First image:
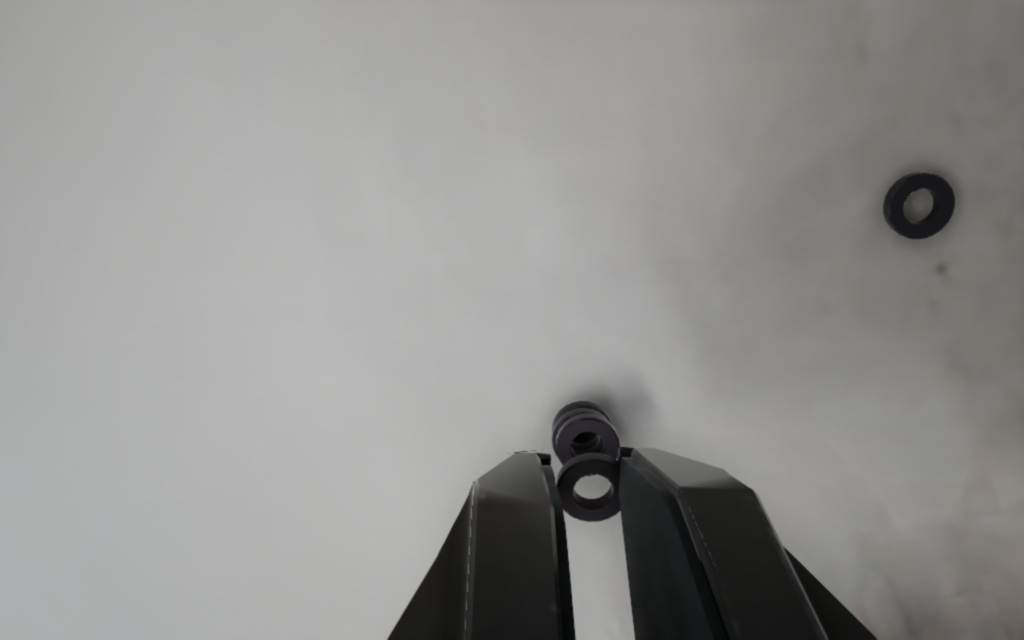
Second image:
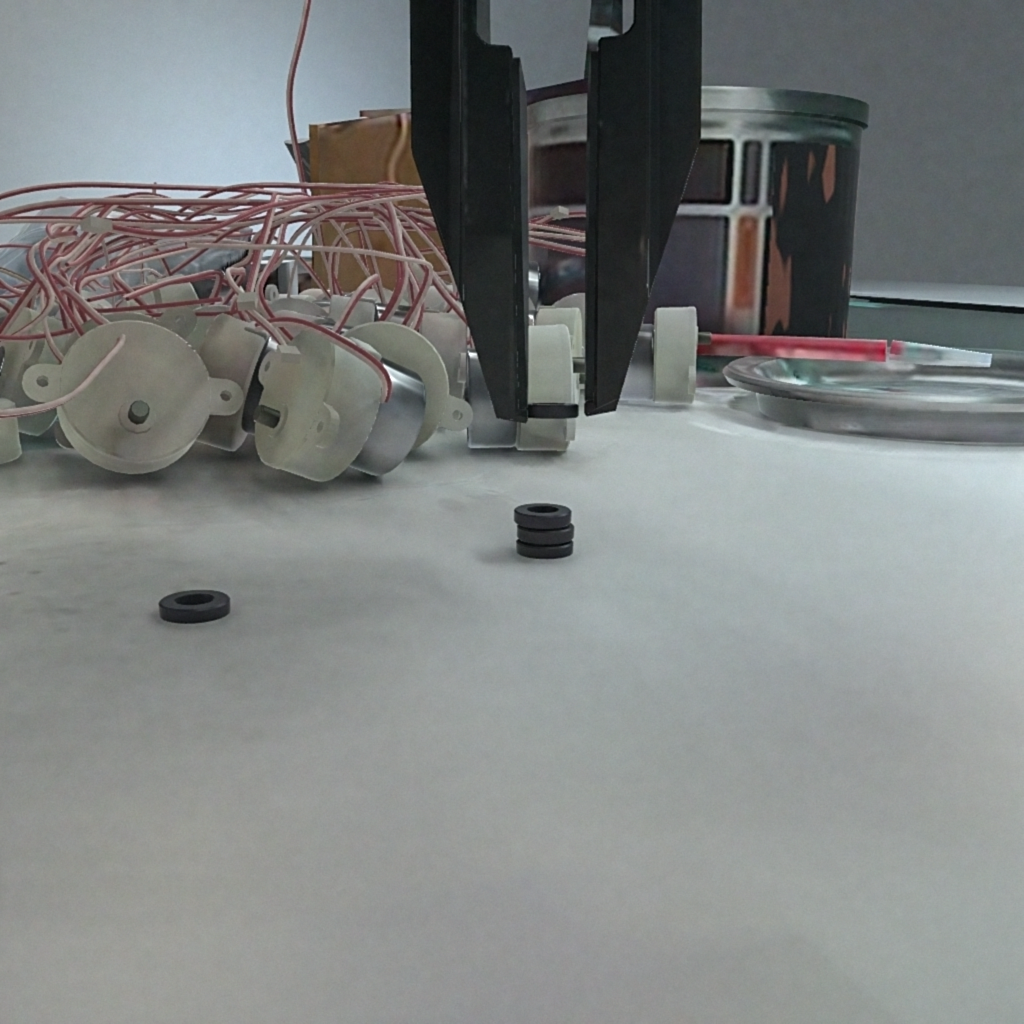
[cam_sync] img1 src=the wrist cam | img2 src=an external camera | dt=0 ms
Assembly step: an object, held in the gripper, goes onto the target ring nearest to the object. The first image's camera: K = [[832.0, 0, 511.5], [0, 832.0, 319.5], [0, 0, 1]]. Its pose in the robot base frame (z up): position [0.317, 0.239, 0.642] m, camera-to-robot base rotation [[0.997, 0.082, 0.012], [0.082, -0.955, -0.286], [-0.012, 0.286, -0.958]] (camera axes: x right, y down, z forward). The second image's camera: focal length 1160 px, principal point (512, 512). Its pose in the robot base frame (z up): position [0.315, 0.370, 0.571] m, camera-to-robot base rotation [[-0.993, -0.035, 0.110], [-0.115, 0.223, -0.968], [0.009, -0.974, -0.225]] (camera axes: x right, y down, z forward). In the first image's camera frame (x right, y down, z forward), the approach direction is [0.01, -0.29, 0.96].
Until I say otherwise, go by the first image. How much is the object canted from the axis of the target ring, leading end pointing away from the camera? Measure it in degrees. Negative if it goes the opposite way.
-5
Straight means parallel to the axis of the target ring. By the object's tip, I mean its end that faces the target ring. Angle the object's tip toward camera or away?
away
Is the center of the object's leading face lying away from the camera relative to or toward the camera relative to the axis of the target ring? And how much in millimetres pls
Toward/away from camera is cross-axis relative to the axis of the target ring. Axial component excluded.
2.5 mm toward
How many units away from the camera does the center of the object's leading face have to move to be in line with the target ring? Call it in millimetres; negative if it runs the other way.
2.5
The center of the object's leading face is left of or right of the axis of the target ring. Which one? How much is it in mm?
0.3 mm left
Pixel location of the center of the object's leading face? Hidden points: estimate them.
(591, 482)
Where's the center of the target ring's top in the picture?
(588, 448)
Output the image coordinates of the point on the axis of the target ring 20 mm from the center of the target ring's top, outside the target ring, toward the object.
(600, 516)
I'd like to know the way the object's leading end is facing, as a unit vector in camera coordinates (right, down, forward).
[0.01, -0.37, 0.93]
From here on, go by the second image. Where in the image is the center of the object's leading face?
(548, 417)
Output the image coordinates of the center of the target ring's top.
(542, 509)
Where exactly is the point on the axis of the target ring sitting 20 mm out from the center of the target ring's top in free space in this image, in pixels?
(544, 386)
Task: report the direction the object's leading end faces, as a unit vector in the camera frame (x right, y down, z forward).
[-0.01, 0.99, 0.13]
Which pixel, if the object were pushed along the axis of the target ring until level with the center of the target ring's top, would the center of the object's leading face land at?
(547, 512)
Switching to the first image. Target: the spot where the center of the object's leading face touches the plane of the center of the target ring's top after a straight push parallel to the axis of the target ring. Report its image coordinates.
(583, 433)
